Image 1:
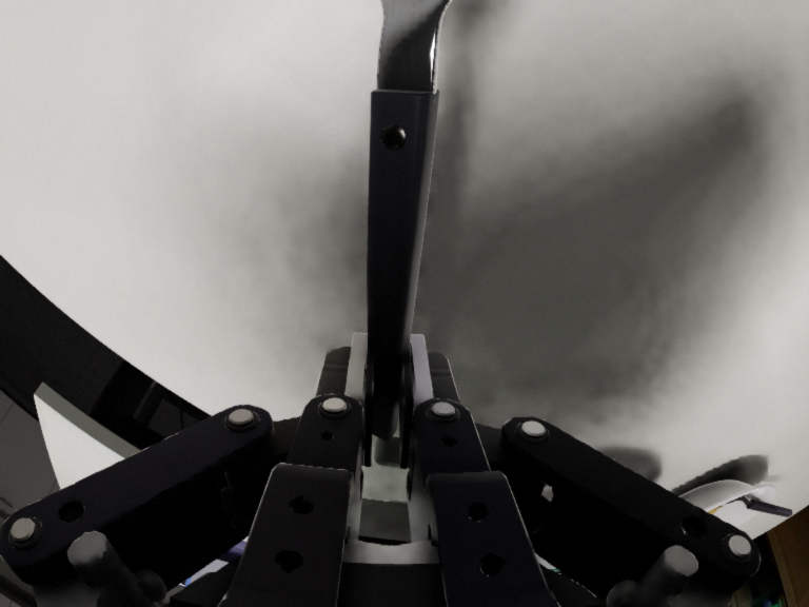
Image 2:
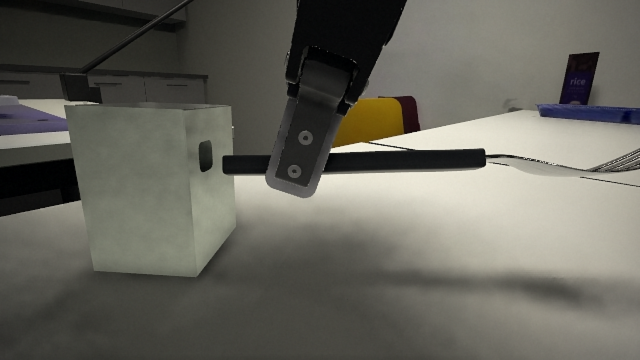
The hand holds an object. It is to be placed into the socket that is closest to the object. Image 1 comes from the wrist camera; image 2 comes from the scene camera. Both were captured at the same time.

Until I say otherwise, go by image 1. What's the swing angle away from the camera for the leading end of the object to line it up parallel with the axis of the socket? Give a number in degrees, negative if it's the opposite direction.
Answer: -4

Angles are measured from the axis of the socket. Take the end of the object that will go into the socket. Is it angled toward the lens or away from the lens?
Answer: Away from the lens

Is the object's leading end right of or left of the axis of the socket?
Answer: left

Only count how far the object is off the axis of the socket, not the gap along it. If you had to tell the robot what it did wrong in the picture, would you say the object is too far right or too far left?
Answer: I'd say it's too far left.

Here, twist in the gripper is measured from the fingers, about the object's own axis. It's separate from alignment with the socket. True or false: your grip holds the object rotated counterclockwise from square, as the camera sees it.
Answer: False

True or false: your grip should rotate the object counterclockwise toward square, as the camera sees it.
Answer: True

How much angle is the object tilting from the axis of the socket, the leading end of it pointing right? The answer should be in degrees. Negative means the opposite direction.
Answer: 1

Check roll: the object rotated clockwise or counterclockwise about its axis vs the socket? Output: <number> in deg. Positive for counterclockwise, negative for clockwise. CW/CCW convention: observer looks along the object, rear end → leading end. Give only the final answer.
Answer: -21

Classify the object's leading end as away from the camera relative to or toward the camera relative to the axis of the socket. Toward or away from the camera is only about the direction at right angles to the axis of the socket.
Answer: away

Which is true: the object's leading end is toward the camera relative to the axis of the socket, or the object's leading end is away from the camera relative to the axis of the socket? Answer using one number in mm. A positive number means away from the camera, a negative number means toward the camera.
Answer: 5.1
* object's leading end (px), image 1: [383, 429]
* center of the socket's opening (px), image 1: [393, 451]
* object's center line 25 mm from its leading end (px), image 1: [385, 390]
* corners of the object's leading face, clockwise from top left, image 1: [378, 415], [399, 425], [389, 443], [366, 433]
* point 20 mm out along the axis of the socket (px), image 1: [397, 421]
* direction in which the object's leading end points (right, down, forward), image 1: [-0.07, 0.75, 0.66]
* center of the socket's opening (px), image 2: [206, 156]
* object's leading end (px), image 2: [225, 165]
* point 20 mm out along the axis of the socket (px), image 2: [251, 158]
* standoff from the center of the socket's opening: 6.4 mm
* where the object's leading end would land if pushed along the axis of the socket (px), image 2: [211, 165]
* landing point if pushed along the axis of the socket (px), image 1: [382, 438]
